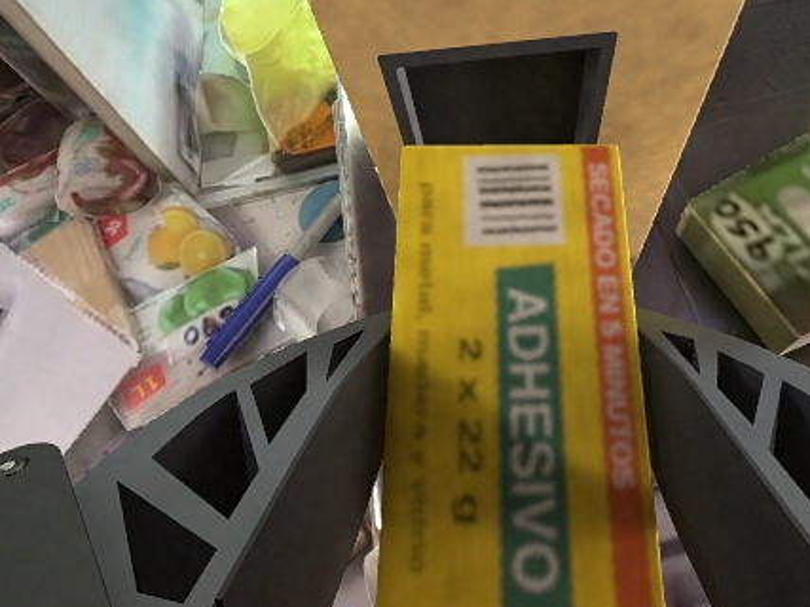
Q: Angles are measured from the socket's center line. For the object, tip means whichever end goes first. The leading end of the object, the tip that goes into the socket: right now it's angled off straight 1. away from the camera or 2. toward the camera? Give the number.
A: 2
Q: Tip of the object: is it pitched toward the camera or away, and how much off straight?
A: Toward, 10°
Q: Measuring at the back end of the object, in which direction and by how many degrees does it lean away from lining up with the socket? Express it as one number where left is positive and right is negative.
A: +5°
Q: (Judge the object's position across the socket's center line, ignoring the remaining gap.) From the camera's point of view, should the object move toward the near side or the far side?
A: Toward the near side.
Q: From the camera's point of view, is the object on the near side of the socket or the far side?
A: The far side.
